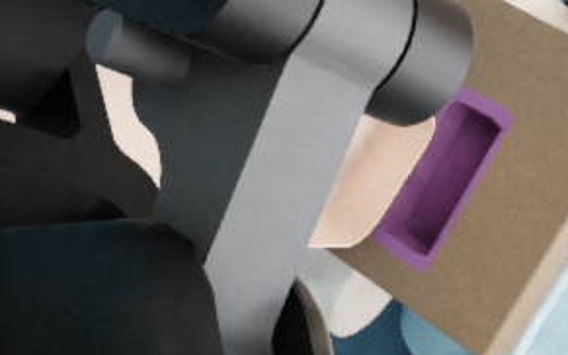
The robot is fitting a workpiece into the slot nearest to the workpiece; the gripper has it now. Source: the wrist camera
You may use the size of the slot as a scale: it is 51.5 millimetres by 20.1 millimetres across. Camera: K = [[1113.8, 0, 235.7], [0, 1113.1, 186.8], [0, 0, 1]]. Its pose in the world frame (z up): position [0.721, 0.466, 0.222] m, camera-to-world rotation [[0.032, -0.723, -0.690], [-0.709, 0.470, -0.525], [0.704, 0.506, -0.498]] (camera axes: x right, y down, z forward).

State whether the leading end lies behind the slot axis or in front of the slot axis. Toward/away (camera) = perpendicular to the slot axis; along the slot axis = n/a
behind

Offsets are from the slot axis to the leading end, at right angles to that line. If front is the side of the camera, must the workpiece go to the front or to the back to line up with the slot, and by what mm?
To the front, 5.4 mm.

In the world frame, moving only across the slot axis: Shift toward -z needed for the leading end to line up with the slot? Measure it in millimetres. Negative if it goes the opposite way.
-5.2

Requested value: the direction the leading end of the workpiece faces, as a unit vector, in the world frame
[-0.58, -0.81, -0.01]

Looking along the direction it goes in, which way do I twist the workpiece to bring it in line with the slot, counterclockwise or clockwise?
Twist it 4° counterclockwise.

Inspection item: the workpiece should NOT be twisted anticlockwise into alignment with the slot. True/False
False

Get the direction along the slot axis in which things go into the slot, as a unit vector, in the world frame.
[-0.60, -0.80, 0.00]

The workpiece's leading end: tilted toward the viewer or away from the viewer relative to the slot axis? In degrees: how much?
0°

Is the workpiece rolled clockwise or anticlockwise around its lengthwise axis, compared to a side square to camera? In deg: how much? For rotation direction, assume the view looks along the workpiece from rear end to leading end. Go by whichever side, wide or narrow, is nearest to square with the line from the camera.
clockwise, 28°

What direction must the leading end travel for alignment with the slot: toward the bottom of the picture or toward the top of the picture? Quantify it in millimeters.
down, 0.4 mm

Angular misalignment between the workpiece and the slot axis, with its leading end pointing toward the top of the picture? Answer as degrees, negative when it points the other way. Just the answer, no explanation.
1

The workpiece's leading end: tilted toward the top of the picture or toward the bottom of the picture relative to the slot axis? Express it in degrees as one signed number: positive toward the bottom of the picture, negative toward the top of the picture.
-1

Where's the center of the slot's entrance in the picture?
(439, 178)

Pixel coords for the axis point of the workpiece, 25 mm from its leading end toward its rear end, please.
(345, 163)

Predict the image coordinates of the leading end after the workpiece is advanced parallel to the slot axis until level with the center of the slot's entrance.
(424, 174)

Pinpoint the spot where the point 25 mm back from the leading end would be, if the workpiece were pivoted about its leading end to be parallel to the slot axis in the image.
(345, 161)

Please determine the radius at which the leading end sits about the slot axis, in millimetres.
5.4 mm
